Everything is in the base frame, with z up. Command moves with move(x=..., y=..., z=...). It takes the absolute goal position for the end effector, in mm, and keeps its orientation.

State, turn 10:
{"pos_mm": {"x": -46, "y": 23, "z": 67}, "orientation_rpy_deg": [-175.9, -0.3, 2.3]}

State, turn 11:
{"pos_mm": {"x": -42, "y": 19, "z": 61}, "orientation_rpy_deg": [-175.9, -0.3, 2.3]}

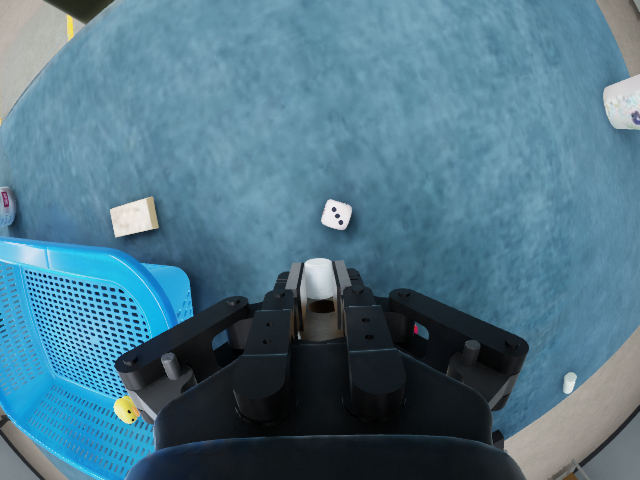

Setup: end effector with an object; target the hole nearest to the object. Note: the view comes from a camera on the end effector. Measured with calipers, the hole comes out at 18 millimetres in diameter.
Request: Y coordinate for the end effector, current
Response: 19 mm
